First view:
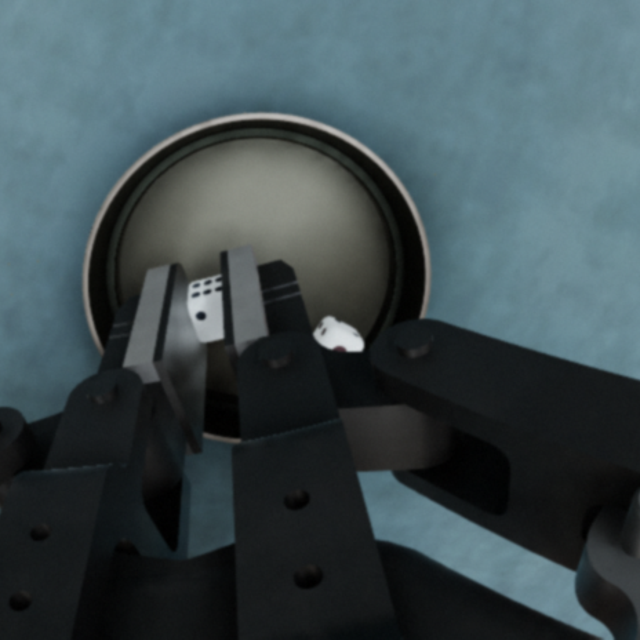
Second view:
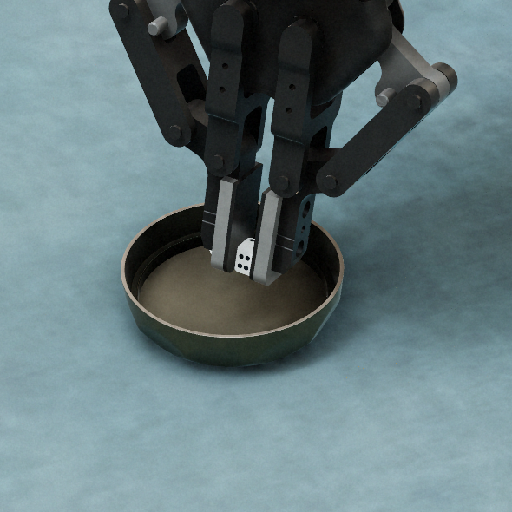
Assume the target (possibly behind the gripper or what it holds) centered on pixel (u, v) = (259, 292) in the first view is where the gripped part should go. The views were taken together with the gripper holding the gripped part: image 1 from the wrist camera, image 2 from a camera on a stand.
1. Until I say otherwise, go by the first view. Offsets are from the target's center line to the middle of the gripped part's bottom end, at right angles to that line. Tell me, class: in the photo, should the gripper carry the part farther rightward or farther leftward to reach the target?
It should carry it farther rightward.
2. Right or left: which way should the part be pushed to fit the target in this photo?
It should be pushed to the right.
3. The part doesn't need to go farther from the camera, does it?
Yes, it does.
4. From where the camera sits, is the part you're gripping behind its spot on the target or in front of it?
In front
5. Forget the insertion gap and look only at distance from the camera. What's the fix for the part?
Move it away from the camera.
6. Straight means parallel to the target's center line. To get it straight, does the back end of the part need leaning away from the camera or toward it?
Toward the camera
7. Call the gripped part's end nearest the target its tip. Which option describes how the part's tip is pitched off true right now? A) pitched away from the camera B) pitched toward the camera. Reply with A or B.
B
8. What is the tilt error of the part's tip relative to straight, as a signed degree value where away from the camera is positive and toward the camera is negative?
-14°
